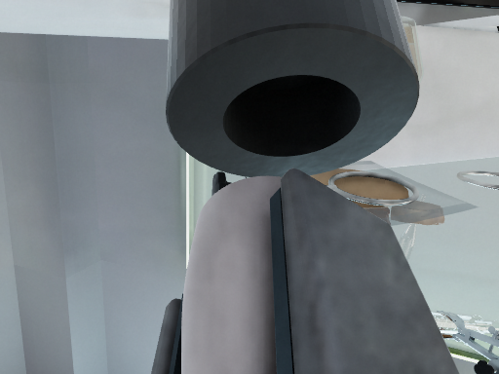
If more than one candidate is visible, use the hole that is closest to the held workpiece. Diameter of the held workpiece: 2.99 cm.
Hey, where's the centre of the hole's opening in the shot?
[291, 121]
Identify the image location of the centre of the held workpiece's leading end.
[266, 234]
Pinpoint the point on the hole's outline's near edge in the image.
[289, 75]
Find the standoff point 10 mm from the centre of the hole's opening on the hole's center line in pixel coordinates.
[295, 159]
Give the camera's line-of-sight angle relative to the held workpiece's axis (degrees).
40
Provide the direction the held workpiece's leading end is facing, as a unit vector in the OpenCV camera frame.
[0.02, -0.56, 0.83]
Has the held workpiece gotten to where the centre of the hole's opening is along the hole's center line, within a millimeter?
no
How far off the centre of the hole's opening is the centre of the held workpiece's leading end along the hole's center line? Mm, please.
25.0 mm
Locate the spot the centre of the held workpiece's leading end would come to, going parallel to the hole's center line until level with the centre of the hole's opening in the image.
[258, 134]
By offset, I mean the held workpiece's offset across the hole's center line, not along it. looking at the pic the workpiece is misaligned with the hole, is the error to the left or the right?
to the left
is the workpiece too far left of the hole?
yes
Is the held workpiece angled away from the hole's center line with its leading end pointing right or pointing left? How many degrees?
1° right
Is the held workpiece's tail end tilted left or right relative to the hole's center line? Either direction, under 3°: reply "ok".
ok
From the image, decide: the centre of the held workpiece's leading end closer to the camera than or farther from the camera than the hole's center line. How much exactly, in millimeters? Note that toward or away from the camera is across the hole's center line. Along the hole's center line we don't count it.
4.1 mm farther
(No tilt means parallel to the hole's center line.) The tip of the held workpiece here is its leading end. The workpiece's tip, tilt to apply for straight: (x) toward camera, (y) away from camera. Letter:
x
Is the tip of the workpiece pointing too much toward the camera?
No
